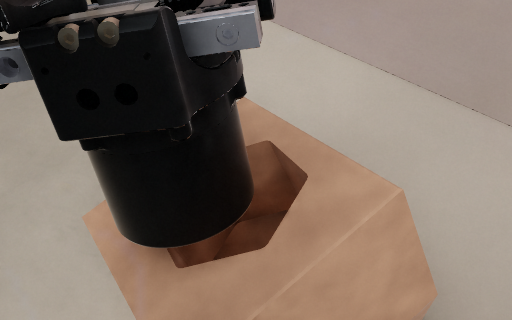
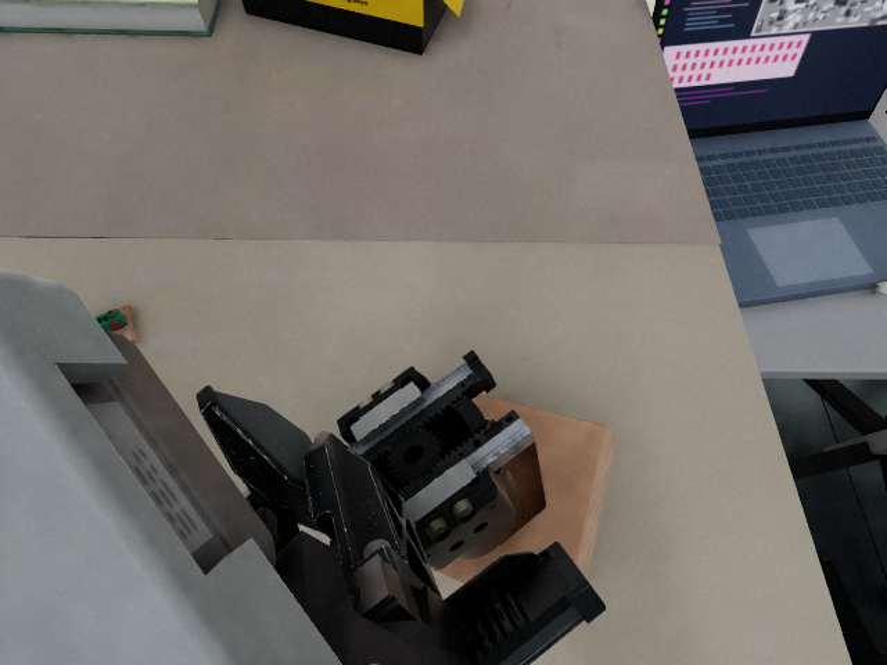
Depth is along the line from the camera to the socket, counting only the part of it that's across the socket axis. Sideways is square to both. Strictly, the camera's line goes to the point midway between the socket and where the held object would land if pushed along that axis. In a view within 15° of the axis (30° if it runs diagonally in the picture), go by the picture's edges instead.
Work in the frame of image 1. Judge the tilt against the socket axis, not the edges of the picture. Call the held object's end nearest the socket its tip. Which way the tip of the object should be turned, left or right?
It should be turned to the right.
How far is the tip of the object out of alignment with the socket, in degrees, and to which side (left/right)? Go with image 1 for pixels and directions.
15.3 degrees, left
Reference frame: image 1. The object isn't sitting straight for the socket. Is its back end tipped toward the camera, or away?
Away
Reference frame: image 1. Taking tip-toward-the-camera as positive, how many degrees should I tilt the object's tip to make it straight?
-2.5 degrees
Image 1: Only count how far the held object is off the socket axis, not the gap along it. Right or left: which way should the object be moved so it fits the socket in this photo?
right
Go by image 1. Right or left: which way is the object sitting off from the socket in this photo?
left
